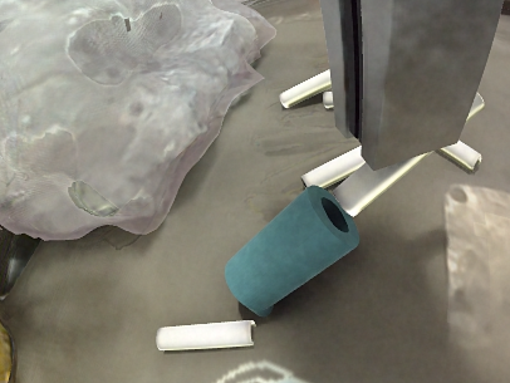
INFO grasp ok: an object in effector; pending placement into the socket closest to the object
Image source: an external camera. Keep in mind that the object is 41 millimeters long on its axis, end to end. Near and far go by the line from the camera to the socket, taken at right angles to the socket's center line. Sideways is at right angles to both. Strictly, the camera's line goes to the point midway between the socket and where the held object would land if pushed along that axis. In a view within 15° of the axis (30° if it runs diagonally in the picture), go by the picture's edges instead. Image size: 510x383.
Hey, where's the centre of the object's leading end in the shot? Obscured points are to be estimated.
[342, 204]
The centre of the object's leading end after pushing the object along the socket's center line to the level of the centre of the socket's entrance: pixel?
[331, 213]
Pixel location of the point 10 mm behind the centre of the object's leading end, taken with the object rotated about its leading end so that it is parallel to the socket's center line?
[374, 178]
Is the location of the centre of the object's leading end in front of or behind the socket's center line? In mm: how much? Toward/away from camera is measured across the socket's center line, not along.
In front, 1 mm
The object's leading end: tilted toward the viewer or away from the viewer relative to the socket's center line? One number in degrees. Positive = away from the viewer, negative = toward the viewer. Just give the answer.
-8.0
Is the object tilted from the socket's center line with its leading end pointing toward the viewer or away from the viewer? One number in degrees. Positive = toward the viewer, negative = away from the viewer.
8.0
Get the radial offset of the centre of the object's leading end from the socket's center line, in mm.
2 mm
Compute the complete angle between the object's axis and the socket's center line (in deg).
8.1°
